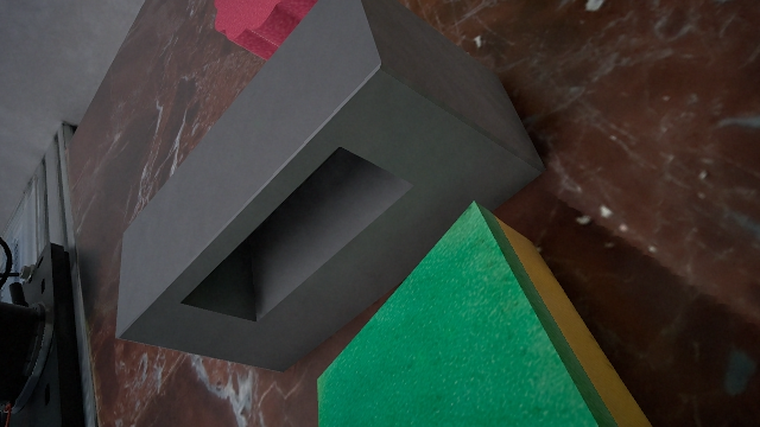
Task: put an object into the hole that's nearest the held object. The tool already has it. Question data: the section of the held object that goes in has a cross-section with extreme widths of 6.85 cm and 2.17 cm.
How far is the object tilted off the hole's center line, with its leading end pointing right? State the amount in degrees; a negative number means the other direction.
1

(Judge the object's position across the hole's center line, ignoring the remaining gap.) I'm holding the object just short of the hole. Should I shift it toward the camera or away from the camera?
I should shift it toward the camera.

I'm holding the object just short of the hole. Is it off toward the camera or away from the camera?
It's off away from the camera.

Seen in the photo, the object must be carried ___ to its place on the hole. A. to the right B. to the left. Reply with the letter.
B

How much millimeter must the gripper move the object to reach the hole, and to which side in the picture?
31.1 mm to the left

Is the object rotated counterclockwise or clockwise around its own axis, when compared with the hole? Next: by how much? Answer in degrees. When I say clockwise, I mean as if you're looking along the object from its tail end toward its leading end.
counterclockwise, 1°

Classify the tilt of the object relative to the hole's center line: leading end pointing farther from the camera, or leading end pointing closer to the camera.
farther

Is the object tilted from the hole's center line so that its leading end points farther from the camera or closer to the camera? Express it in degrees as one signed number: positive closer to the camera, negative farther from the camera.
-22

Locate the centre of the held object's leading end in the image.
[420, 311]

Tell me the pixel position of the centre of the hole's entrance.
[291, 247]

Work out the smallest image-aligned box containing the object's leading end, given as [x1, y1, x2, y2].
[317, 199, 532, 407]

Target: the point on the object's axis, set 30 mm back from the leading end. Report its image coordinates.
[444, 388]

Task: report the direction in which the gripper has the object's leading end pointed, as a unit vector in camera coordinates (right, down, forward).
[-0.12, -0.46, 0.88]

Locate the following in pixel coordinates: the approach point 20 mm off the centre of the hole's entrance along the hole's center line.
[299, 308]

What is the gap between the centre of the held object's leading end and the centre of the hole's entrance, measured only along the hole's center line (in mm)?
21.2 mm

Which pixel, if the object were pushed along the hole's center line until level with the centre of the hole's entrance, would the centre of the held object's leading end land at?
[403, 251]

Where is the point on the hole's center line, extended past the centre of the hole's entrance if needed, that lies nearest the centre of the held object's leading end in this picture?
[300, 312]

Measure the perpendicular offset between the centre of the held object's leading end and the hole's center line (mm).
33.7 mm
